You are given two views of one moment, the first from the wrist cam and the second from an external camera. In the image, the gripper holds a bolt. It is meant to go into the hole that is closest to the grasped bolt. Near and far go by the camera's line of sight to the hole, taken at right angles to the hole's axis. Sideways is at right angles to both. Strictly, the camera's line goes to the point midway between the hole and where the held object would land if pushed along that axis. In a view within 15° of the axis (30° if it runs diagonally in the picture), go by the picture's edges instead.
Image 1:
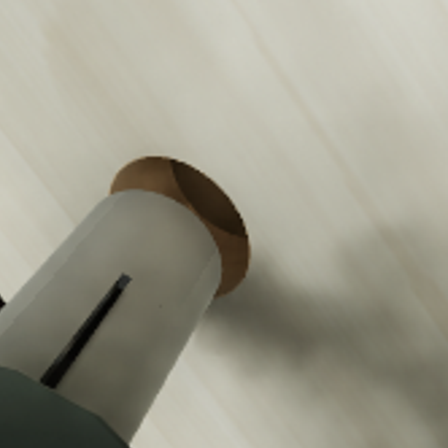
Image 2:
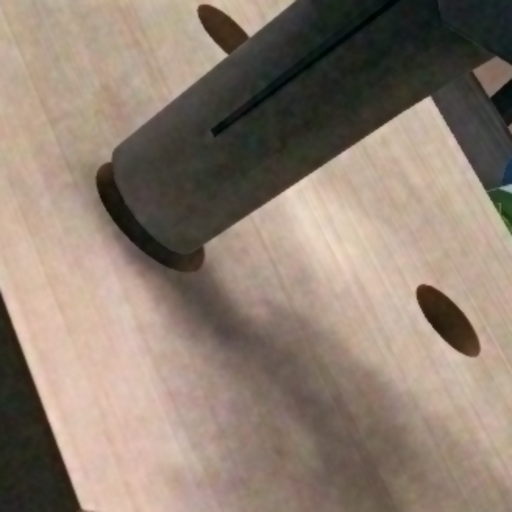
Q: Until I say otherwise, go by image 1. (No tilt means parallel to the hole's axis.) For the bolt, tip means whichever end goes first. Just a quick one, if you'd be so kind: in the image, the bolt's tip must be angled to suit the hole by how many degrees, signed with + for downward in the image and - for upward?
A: +6°
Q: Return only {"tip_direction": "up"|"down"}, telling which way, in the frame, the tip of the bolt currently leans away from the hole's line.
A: {"tip_direction": "up"}
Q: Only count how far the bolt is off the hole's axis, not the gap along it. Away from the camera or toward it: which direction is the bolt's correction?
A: Toward the camera.
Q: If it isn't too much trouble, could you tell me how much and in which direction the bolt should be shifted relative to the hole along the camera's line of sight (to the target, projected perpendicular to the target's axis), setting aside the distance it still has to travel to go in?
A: 2 mm toward the camera
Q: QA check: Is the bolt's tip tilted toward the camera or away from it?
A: The tip is tilted 6° away from the camera.
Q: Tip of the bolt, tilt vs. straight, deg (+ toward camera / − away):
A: -6°
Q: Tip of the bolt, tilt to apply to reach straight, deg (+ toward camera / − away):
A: 6°
